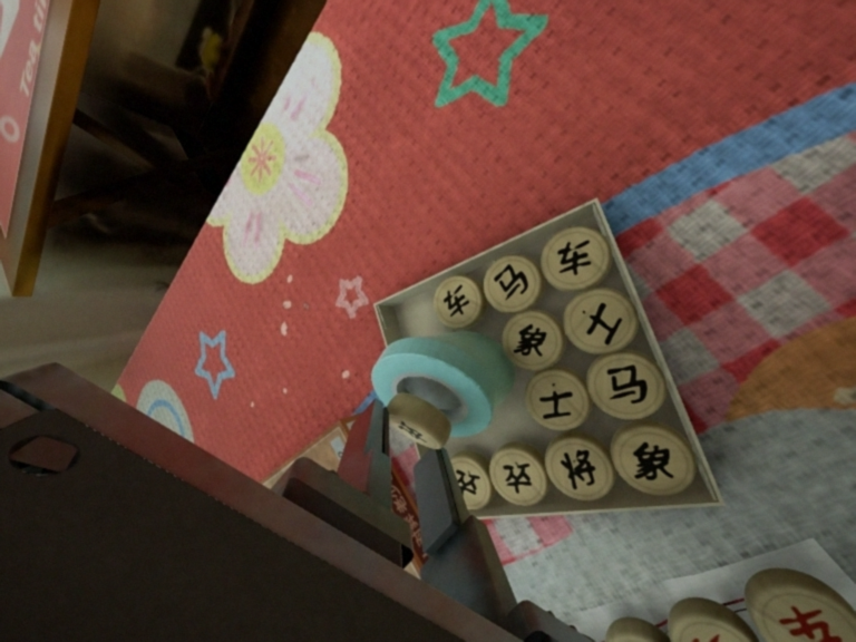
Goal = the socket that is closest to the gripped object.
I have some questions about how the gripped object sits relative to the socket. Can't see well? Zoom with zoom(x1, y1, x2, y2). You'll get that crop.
zoom(360, 320, 480, 440)
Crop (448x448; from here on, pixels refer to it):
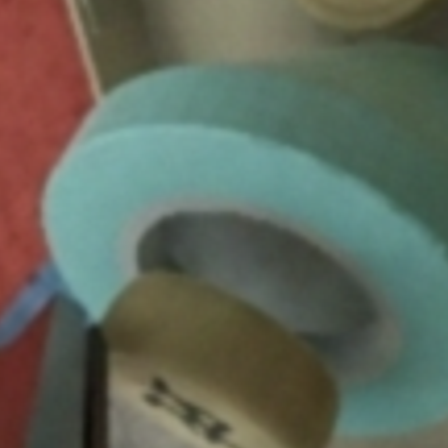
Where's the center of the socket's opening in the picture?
(255, 298)
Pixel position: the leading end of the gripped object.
(240, 333)
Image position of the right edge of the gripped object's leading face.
(344, 393)
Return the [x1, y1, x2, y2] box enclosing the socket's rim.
[136, 210, 381, 377]
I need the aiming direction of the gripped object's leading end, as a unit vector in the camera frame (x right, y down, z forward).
[0.48, -0.73, 0.49]
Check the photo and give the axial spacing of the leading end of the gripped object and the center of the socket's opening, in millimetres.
5.2
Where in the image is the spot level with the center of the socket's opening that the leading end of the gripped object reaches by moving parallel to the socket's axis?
(255, 296)
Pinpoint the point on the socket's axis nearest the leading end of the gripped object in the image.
(240, 334)
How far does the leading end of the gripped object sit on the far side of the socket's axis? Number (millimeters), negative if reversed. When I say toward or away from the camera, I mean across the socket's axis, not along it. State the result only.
-0.3
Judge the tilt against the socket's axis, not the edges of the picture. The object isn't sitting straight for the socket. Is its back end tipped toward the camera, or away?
Away
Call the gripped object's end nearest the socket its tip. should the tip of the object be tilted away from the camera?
yes
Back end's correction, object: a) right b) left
a
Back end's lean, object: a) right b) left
b
